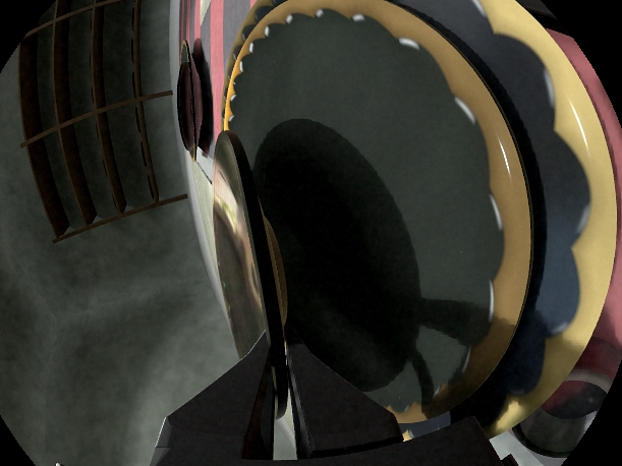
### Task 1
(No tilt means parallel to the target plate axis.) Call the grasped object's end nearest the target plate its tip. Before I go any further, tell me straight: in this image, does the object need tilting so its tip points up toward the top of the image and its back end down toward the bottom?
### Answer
Yes
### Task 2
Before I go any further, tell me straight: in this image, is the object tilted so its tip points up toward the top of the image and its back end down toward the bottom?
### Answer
No
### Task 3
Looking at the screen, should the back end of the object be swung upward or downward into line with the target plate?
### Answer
downward
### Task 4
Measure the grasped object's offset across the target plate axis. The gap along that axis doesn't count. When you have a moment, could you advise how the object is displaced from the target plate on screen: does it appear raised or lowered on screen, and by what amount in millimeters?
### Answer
Lowered, 25.5 mm
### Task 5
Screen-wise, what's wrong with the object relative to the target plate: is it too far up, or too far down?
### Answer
It's too far down on the screen.
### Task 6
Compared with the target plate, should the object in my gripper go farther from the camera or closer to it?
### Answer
It should go closer to the camera.
